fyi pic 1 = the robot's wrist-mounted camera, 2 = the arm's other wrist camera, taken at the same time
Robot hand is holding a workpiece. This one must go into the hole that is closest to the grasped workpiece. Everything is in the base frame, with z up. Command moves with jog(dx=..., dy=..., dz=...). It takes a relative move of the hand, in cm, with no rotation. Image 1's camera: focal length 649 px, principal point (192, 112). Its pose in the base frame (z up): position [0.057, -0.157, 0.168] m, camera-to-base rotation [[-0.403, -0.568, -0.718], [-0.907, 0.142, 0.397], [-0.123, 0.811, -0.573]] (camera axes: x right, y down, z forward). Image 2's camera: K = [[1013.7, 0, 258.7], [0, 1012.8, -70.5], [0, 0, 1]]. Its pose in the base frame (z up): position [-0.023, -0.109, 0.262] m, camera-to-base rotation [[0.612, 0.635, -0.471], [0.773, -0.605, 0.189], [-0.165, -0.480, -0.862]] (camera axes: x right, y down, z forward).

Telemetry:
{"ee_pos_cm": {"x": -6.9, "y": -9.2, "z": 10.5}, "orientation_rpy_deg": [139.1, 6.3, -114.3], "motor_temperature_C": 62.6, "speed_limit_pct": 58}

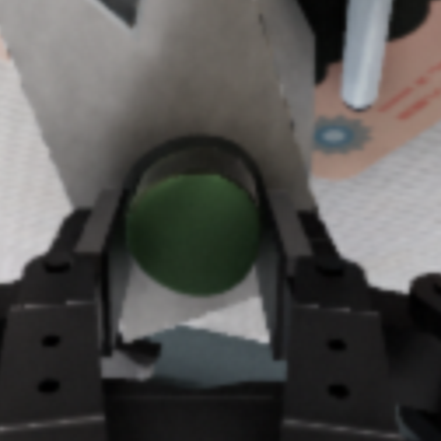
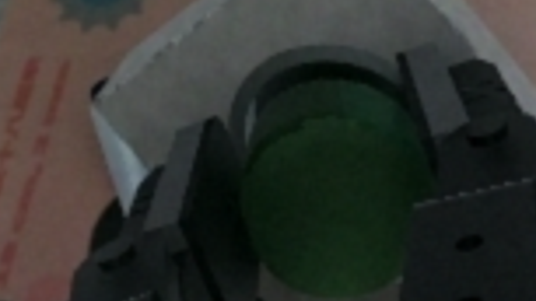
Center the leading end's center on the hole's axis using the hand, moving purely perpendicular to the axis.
jog(dx=-0.1, dy=0.1, dz=0.1)
